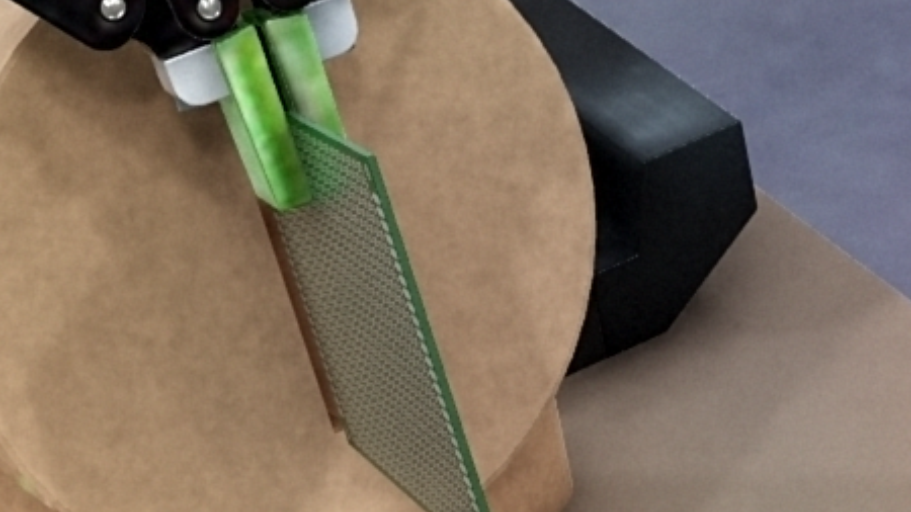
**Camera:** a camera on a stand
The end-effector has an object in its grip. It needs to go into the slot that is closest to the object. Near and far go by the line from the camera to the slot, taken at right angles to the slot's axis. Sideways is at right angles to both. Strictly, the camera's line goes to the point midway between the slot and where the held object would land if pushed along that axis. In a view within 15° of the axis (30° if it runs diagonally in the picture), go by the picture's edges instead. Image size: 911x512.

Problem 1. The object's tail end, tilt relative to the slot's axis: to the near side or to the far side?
Near side
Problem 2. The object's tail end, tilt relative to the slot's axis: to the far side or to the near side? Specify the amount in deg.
6.7 deg to the near side
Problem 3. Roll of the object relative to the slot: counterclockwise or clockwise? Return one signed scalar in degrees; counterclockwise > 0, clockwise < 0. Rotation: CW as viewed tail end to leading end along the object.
-0.6
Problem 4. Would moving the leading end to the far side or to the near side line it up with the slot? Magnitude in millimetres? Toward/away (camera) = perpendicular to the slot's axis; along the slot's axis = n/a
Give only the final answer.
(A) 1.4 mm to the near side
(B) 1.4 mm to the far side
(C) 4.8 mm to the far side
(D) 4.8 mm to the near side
A
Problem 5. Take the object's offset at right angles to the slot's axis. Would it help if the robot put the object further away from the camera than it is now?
No
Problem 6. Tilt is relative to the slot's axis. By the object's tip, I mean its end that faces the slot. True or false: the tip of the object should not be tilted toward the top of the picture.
True
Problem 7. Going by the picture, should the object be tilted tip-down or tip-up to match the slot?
tip-down
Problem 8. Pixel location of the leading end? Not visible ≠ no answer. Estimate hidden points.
(293, 264)
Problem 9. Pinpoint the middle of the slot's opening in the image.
(283, 248)
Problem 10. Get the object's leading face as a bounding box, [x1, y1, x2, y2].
[230, 81, 355, 443]
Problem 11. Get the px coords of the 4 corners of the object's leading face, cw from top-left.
(230, 84), (237, 81), (355, 441), (348, 443)
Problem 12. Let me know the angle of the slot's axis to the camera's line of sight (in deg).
21.0
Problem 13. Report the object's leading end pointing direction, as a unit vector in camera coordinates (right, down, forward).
[-0.25, -0.14, 0.96]
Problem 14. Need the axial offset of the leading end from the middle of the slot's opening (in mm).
5.3
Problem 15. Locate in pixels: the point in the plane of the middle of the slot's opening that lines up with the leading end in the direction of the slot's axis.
(285, 261)
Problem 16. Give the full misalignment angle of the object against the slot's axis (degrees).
7.6
